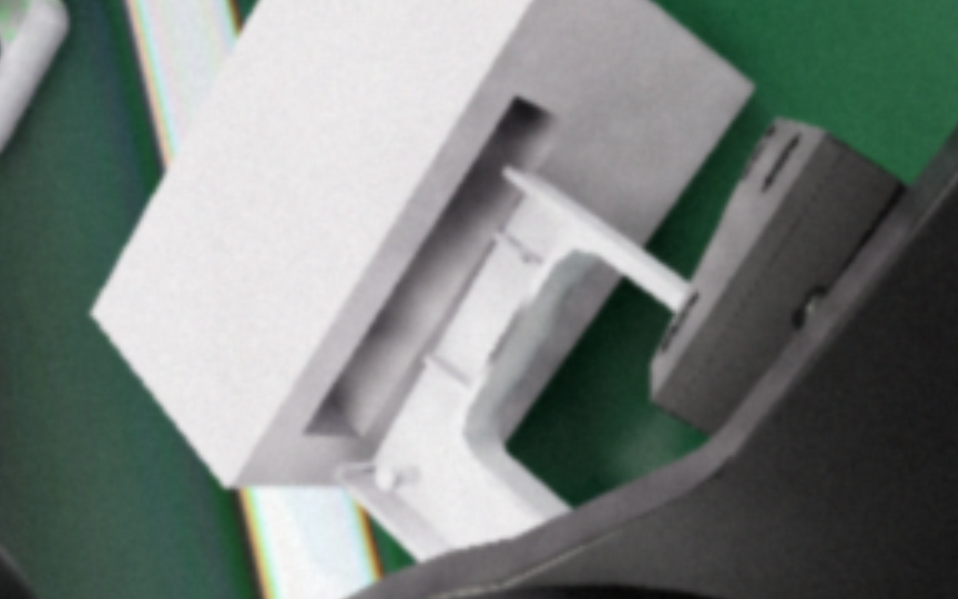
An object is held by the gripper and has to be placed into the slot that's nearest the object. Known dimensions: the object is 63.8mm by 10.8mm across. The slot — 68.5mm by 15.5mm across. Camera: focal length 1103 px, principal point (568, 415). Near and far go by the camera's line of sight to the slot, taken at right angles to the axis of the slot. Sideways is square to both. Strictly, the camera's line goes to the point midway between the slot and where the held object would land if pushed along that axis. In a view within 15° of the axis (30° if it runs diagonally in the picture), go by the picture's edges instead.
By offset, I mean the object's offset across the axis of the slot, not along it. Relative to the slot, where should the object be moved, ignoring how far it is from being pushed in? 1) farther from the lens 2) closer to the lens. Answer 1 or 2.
2
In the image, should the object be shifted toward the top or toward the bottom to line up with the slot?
Toward the top
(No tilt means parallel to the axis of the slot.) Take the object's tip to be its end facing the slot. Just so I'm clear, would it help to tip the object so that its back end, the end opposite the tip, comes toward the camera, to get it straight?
Yes
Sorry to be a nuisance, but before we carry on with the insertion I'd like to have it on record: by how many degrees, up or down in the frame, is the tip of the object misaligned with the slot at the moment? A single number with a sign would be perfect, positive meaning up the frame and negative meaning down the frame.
-5°
